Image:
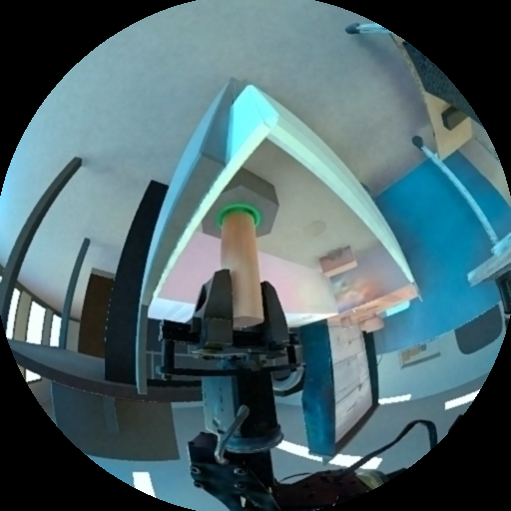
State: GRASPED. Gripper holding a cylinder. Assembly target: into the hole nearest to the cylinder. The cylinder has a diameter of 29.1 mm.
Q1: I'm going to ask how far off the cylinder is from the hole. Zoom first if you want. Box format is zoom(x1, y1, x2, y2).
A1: zoom(160, 210, 320, 370)
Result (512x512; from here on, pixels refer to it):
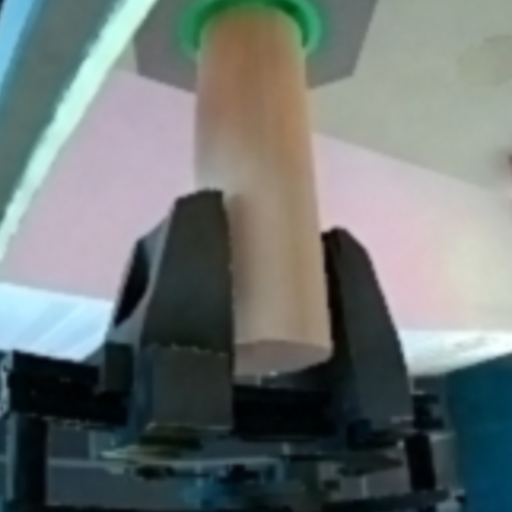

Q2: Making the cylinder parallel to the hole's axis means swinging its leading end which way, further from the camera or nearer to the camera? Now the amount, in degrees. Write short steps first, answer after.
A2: If it were straight, the cylinder would be seen about 49° from end-on
It's seen about 45° from end-on
Its back end leans 49 - 45 = 4° nearer to the camera, so its leading end points further from the camera
=> nearer, 4°
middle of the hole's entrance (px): (250, 34)
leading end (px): (250, 42)
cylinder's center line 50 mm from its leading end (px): (254, 194)
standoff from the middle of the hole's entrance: 3.4 mm
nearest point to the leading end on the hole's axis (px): (250, 42)
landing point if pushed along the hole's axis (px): (250, 33)
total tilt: 4°
